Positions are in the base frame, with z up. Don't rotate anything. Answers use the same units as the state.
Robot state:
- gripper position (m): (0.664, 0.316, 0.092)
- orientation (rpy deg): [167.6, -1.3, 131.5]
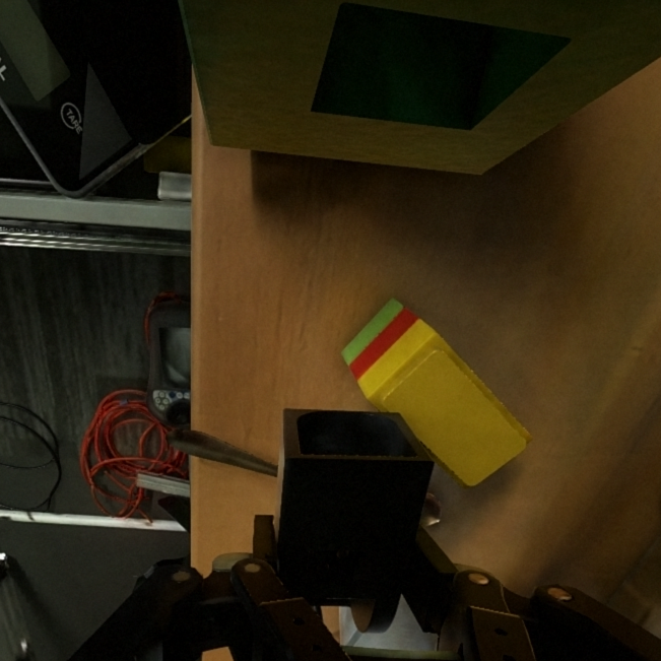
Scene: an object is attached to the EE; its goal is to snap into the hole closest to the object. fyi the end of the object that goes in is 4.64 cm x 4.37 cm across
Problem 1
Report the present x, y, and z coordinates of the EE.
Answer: (0.664, 0.316, 0.092)
